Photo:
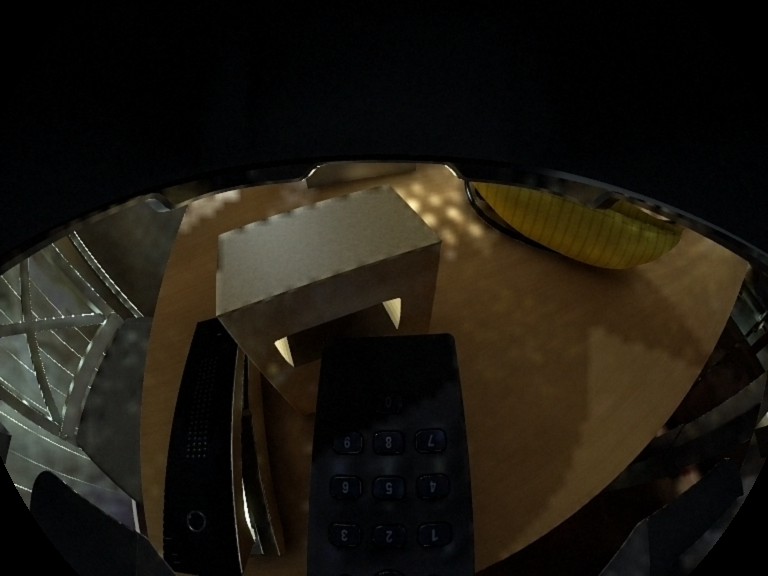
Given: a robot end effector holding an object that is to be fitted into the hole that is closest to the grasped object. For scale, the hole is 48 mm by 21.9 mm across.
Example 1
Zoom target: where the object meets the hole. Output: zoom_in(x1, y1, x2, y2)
zoom_in(230, 146, 660, 576)
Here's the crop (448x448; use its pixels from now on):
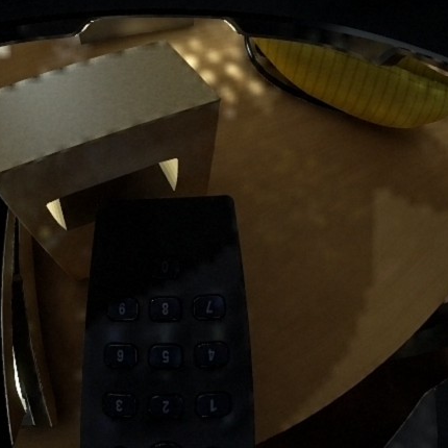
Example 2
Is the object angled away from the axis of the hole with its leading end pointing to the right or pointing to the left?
Right
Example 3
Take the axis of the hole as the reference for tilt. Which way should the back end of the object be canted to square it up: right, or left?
It should be canted right.
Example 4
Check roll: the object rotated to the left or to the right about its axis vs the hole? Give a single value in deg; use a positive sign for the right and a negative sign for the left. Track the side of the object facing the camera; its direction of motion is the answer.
-2
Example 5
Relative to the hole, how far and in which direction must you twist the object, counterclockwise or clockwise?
Twist it 2° clockwise.
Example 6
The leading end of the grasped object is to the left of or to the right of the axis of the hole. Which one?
Right
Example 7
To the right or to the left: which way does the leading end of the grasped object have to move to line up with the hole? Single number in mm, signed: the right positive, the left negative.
-13.8
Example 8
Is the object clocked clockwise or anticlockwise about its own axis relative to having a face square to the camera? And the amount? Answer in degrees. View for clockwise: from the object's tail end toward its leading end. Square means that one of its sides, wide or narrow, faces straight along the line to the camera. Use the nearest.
3° anticlockwise
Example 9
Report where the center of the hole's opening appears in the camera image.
(117, 196)
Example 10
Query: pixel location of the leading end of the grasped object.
(166, 208)
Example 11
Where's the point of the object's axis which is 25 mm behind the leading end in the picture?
(166, 280)
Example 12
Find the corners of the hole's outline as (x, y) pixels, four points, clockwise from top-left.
(44, 202), (177, 155), (177, 190), (63, 232)
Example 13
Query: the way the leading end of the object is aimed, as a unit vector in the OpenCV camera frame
[0.00, -0.77, 0.64]
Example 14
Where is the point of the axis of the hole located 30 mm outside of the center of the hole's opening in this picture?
(148, 270)
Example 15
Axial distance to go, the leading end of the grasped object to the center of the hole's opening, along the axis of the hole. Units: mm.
12.6 mm
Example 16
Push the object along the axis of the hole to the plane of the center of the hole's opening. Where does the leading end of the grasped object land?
(151, 181)
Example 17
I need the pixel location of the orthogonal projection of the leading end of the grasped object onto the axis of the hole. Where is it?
(128, 225)
